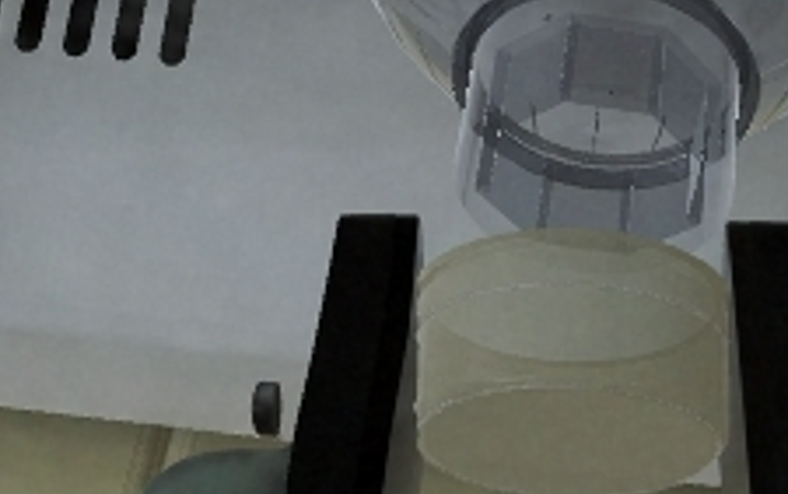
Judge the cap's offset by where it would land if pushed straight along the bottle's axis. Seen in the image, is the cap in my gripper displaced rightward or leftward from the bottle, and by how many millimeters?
Leftward, 0.6 mm
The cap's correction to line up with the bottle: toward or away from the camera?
Toward
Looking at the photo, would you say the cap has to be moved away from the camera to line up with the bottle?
No
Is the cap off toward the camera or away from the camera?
away from the camera
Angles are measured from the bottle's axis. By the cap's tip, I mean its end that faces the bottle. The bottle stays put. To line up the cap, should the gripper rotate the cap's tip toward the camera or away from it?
Rotate the tip 12° away from the camera.
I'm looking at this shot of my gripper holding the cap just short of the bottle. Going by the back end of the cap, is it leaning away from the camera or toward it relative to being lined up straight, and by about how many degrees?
Away from the camera, 12°
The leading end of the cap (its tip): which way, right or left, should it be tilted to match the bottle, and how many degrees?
Right, 5°
